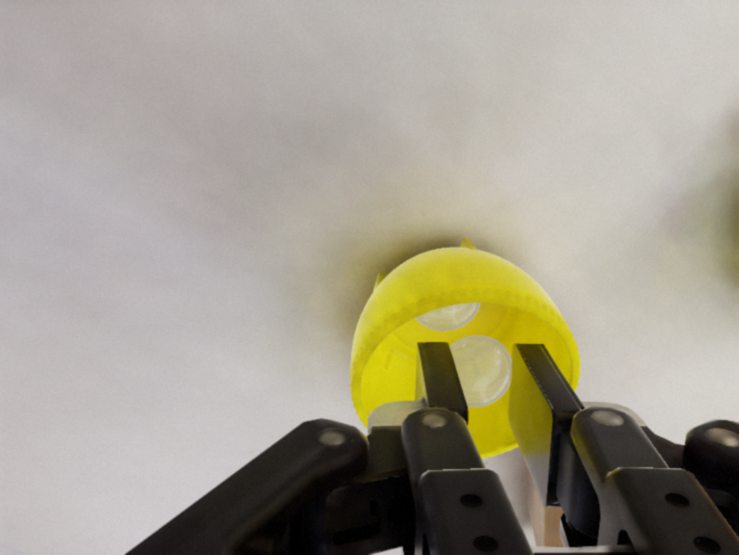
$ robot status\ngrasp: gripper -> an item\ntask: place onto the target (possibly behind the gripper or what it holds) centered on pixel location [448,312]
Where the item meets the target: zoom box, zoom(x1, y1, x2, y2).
zoom(390, 250, 550, 410)
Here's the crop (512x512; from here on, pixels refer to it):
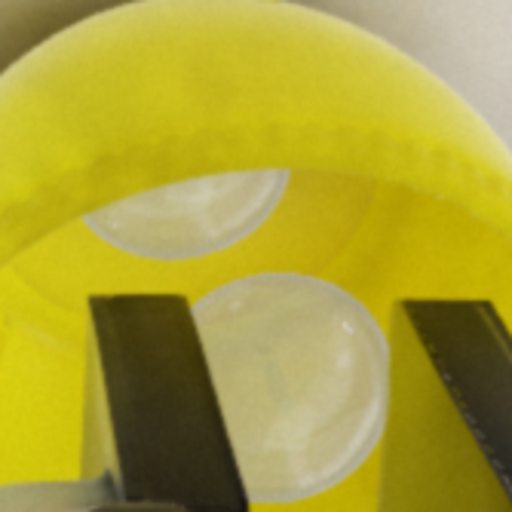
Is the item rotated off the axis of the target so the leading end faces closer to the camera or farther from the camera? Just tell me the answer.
farther
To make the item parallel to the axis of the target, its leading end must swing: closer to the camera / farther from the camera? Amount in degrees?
9° closer
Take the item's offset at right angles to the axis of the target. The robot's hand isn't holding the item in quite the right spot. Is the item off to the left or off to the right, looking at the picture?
It's off to the right.
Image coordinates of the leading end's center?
(266, 371)
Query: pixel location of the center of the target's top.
(187, 200)
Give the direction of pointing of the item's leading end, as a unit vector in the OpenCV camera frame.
[-0.02, -0.45, 0.89]
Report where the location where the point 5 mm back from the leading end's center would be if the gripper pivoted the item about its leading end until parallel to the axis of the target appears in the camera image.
(278, 416)
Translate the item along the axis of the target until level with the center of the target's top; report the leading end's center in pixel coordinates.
(219, 193)
